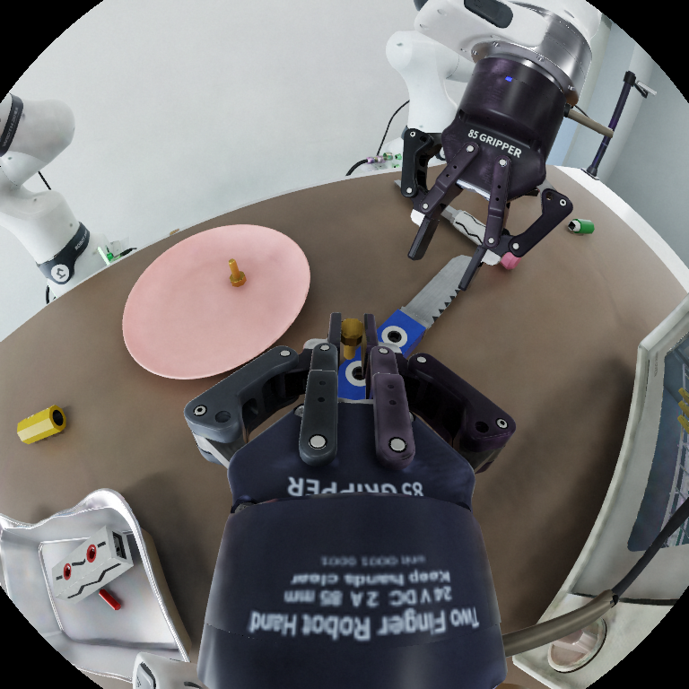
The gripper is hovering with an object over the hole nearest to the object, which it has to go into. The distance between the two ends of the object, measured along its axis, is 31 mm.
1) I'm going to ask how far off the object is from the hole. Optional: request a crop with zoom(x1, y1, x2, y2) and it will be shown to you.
zoom(310, 310, 410, 410)
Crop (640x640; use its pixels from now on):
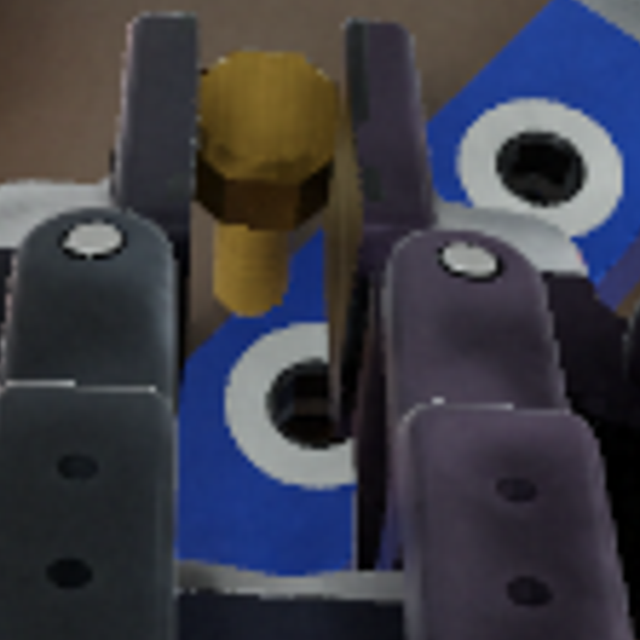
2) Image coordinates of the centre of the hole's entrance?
[316, 403]
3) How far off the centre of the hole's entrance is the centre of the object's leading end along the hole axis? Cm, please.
1.94 cm
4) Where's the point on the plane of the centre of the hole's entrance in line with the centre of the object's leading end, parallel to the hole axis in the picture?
[243, 376]
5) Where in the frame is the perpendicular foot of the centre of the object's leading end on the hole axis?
[328, 321]
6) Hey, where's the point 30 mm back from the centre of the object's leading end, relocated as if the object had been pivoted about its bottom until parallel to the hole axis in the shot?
[260, 132]
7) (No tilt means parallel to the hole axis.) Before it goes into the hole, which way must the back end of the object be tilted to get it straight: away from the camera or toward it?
The back end must be tilted 5° toward the camera.
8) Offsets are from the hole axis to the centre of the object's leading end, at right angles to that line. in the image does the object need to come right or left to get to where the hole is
right
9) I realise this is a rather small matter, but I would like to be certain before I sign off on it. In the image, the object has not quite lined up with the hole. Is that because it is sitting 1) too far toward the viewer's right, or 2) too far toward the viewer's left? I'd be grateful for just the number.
2
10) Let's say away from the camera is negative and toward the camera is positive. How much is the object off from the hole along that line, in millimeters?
-2.4 mm
